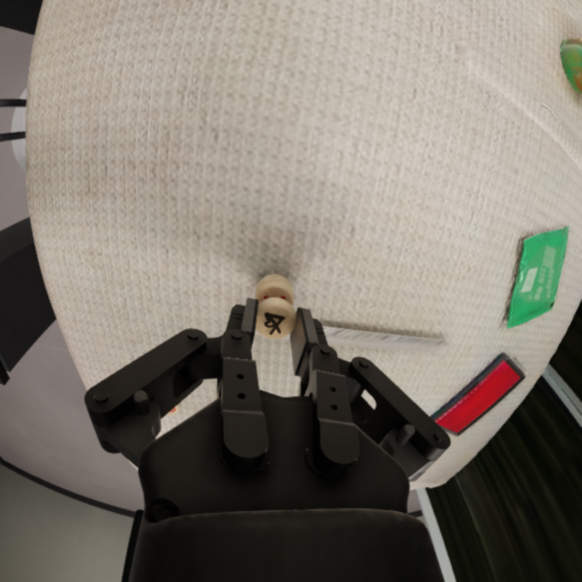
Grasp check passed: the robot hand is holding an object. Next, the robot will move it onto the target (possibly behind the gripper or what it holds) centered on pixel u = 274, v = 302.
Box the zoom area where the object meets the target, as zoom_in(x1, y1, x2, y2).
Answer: zoom_in(220, 240, 320, 340)
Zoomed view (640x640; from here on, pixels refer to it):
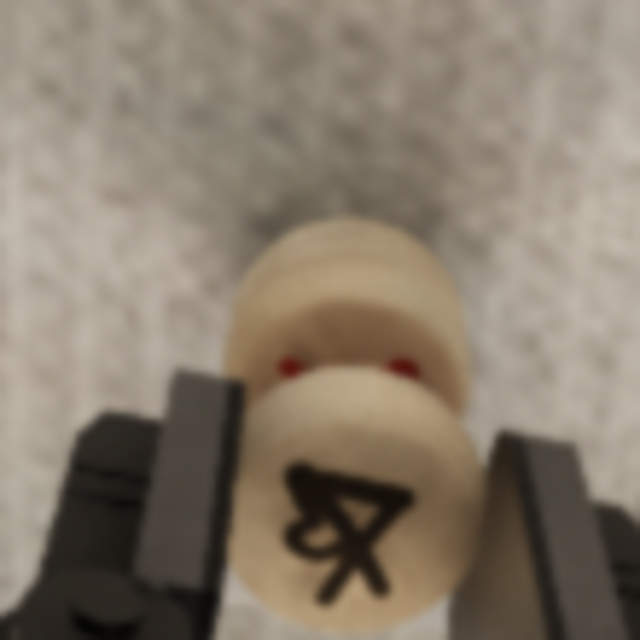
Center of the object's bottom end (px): (349, 470)
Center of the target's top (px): (347, 402)
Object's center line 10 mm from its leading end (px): (350, 527)
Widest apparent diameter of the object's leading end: 249 px
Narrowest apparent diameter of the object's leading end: 212 px
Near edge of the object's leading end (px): (348, 359)
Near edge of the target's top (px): (346, 297)
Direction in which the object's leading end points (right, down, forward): [-0.06, -0.45, 0.89]
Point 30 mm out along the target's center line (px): (348, 582)
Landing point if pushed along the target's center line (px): (348, 417)

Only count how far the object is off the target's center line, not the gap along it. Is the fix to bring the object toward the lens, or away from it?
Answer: Toward the lens, 1.7 mm.

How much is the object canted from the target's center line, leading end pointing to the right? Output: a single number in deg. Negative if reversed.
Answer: 0

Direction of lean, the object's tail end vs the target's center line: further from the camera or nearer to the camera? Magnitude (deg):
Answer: 2 degrees nearer
